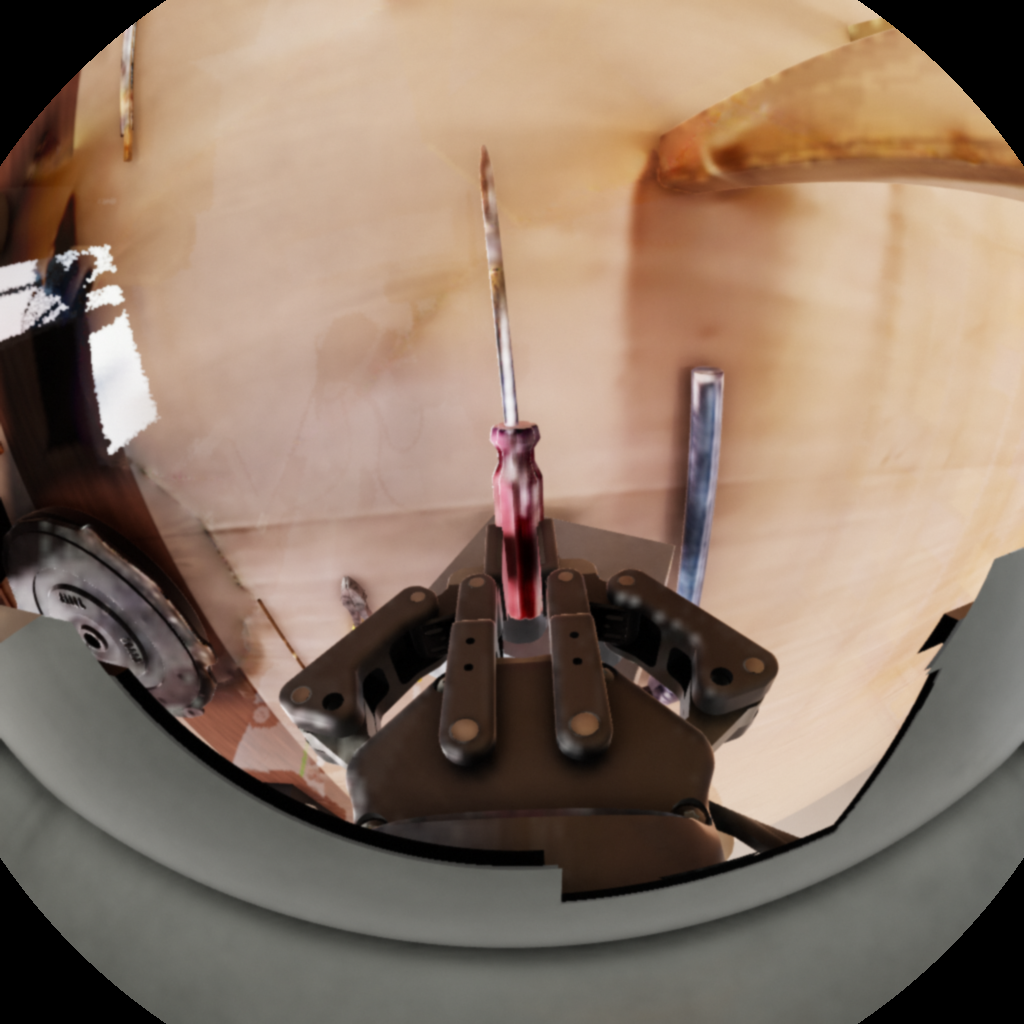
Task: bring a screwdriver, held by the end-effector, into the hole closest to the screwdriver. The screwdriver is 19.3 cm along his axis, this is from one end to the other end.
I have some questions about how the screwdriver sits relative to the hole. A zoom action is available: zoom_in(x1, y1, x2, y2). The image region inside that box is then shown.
zoom_in(440, 430, 710, 700)
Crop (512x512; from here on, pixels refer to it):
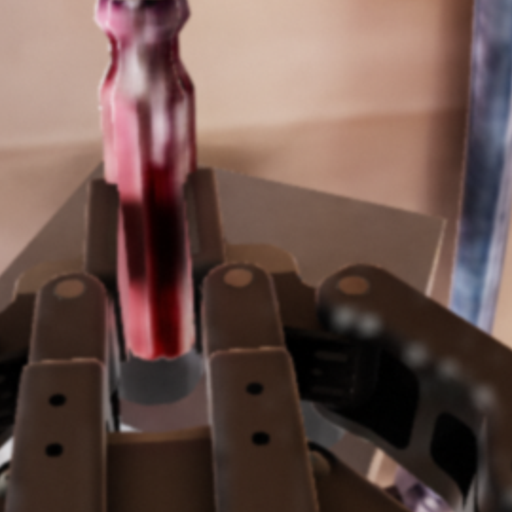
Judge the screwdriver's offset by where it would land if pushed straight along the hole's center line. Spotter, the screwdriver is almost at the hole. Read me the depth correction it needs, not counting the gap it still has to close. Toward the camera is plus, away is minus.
+5 mm
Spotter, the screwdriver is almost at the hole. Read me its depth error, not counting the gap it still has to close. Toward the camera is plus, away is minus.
-5 mm
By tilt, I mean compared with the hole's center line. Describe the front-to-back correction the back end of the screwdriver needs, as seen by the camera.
Leaning toward the camera
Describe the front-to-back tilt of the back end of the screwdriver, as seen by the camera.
Leaning away from the camera
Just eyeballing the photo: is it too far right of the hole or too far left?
It's too far right.
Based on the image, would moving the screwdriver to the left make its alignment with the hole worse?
No
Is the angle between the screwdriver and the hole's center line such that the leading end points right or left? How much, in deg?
Left, 1°
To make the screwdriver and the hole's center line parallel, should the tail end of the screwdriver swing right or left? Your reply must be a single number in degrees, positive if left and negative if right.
1
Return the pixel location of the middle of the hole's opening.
(154, 368)
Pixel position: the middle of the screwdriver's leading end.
(160, 343)
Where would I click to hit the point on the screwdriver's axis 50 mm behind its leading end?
(148, 150)
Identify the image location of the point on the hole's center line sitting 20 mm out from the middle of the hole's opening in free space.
(149, 309)
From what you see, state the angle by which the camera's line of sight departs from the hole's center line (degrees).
41°
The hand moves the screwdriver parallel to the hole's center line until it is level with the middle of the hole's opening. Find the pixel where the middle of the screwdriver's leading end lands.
(161, 351)
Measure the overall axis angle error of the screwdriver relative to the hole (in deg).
11°
